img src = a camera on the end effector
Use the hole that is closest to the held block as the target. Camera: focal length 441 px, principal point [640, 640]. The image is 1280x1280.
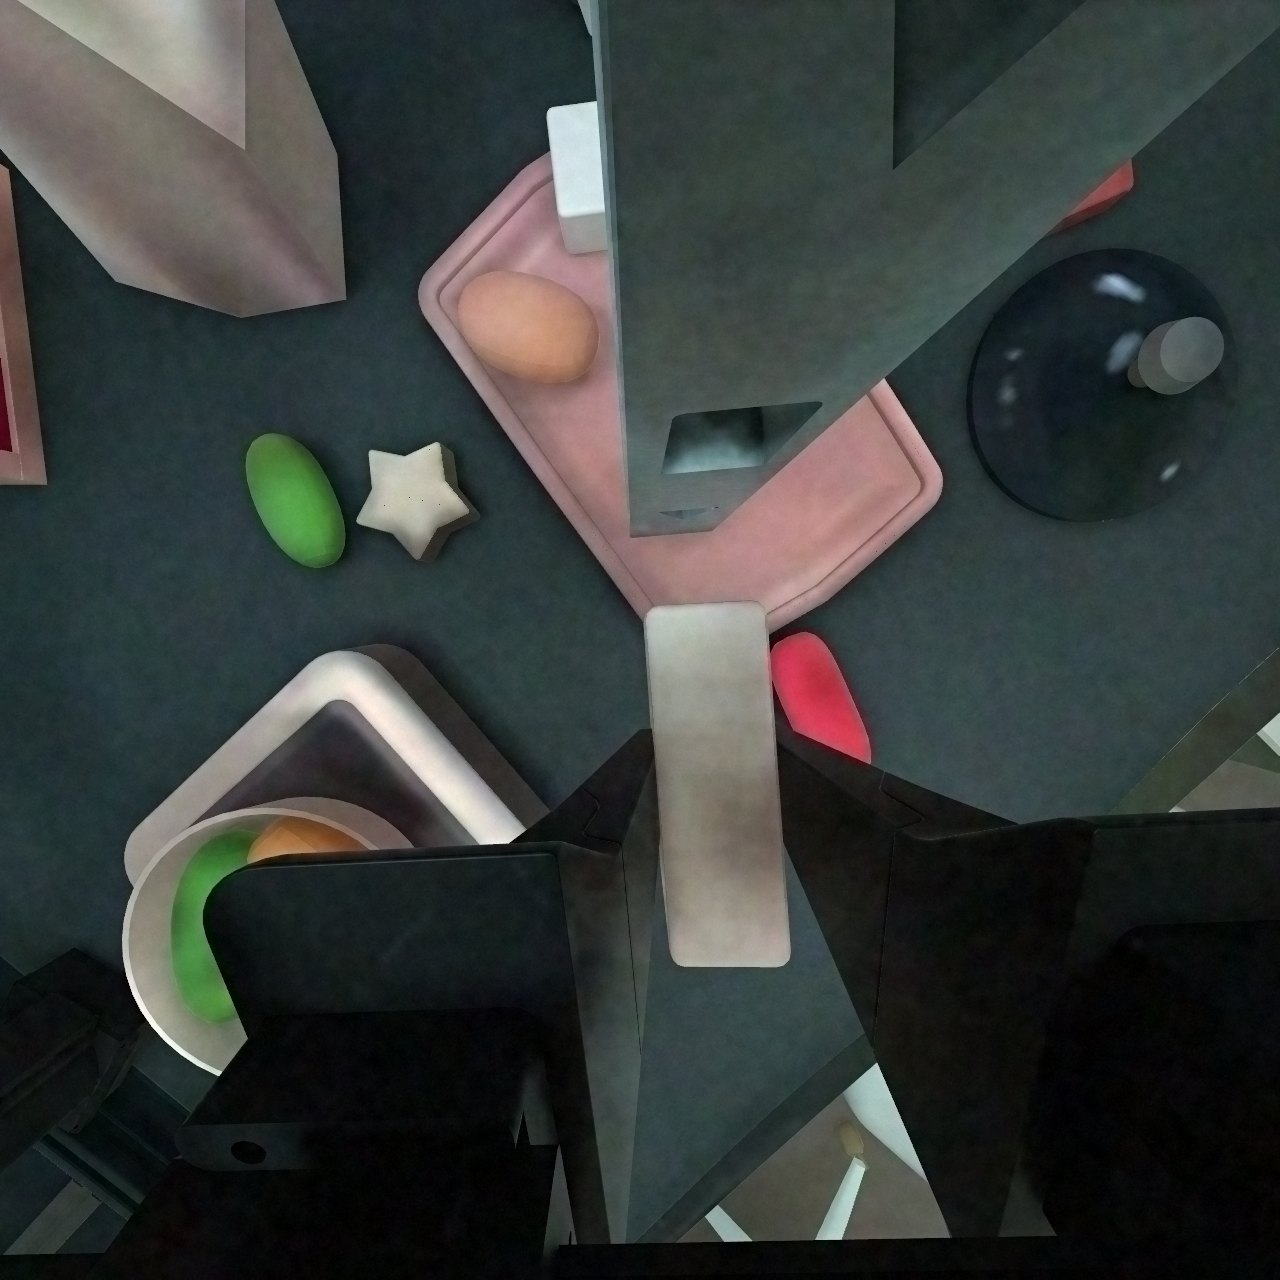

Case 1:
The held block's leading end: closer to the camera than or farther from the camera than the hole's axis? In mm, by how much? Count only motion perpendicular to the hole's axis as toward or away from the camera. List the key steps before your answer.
Leading end at [694, 605], hole at [727, 444]
Gap along the axis ≈ 31.4 mm
Pushed straight in, it lands at [684, 461]
Its miss has a component of 10.8 px farther from the camera
Scale that way ≈ 1.5 px/mm
Offset = 10.8 / 1.5 = 7.2 mm
=> farther, 7.2 mm
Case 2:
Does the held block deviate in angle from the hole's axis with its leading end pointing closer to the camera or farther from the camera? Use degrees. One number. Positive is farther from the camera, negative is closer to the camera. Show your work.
If it were straight, the held block would be seen about 91° from end-on
It's seen about 88° from end-on
Its back end leans 91 - 88 = 3° closer to the camera, so its leading end points farther from the camera
=> +3
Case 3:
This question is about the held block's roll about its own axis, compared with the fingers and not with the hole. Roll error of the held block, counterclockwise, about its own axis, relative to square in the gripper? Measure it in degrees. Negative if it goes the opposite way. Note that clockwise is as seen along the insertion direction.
-2
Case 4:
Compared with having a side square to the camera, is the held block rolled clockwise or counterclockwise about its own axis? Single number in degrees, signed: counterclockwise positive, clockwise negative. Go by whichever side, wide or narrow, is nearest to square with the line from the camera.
-7
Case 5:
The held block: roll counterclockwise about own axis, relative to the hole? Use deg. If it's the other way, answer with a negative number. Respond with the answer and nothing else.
+1
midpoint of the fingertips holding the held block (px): [697, 747]
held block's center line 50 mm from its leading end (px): [708, 823]
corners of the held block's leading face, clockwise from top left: [645, 605], [764, 597], [729, 605], [643, 611]
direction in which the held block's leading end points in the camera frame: [-0.07, -1.00, -0.03]
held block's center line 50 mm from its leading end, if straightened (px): [710, 817]
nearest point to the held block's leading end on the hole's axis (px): [737, 602]
